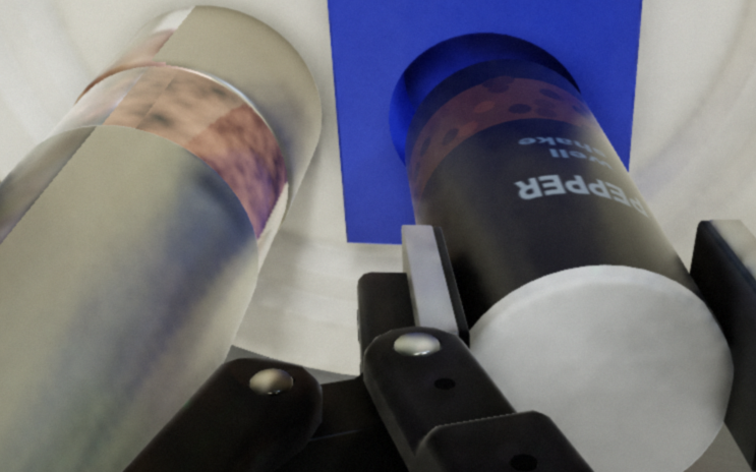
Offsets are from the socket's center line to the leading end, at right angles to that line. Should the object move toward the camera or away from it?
toward
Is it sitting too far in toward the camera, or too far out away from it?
Too far out away from it
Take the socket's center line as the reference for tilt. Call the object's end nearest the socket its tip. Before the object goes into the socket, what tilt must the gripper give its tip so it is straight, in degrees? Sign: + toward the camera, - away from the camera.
+7°
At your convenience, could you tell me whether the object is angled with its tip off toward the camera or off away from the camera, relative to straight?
Away
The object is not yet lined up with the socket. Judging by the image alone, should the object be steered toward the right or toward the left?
Toward the left
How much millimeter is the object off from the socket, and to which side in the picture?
3 mm to the right
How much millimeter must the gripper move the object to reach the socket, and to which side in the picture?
3 mm to the left
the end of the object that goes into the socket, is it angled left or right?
left
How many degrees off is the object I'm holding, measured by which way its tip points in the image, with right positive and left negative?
-12°
